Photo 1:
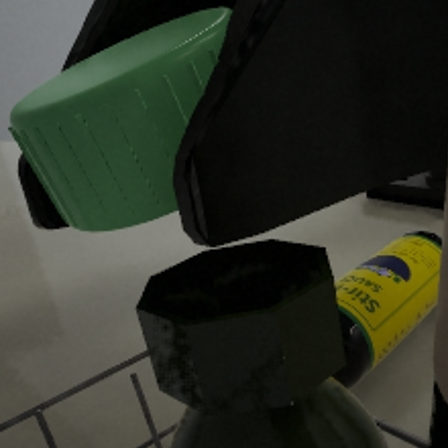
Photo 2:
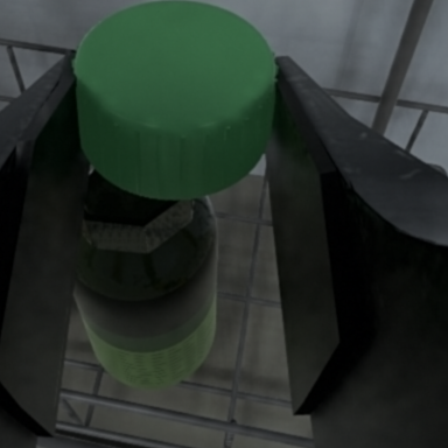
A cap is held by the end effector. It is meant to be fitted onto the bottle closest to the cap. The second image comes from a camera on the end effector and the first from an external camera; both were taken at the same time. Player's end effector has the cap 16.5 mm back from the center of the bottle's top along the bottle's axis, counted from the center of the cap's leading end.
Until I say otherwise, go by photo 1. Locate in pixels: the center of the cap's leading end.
(170, 168)

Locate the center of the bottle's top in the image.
(232, 275)

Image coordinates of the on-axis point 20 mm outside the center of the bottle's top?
(206, 147)

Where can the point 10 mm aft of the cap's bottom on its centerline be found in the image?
(142, 109)

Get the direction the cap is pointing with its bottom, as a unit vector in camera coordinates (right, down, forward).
[0.38, 0.79, 0.49]

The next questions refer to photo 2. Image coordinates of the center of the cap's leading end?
(174, 126)

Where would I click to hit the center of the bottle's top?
(127, 159)

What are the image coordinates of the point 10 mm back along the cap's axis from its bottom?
(175, 87)

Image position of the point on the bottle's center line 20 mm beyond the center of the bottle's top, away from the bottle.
(118, 109)

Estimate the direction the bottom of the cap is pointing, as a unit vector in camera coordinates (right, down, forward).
[-0.03, 0.77, 0.64]

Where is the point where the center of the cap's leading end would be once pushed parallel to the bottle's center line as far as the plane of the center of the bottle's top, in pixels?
(177, 166)

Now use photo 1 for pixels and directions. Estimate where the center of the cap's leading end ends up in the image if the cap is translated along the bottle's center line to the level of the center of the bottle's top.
(192, 263)

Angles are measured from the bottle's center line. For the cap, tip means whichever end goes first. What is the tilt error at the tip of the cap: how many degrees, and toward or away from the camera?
7.6° away from the camera

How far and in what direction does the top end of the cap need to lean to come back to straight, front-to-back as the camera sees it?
7.6° away from the camera

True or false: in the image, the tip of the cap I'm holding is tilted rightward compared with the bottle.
True

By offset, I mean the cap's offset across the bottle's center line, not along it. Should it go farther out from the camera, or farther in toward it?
Farther in toward the camera, 9.0 mm.

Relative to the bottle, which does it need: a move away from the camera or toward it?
toward

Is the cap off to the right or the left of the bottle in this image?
The left

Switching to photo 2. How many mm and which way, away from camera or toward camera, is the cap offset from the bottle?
3.2 mm toward the camera.

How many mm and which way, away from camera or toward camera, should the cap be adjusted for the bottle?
3.2 mm away from the camera.

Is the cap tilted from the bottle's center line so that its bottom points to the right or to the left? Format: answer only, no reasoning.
left
